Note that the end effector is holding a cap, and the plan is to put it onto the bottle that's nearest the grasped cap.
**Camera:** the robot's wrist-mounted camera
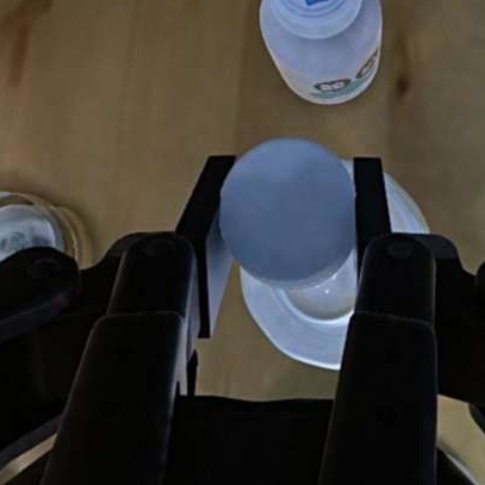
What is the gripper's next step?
Tilt the cap's rear end 9° toward the bottom of the picture, pivoting on its leading end. Move the cap 5.9 mm to the right and 11.3 mm toward the bottom of the picture. Then slide it straight on.

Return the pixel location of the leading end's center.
(293, 218)

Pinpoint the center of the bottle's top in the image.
(323, 268)

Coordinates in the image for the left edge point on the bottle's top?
(273, 267)

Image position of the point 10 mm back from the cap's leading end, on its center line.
(288, 209)

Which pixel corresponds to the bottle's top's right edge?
(374, 268)

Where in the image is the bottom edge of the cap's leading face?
(291, 290)

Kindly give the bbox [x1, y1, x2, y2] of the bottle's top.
[273, 215, 374, 323]

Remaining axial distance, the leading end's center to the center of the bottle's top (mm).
Can't tell exactly when looking along the axis: roughly 13 to 32 mm. A look from the side would help.

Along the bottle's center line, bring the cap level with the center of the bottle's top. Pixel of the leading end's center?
(300, 219)
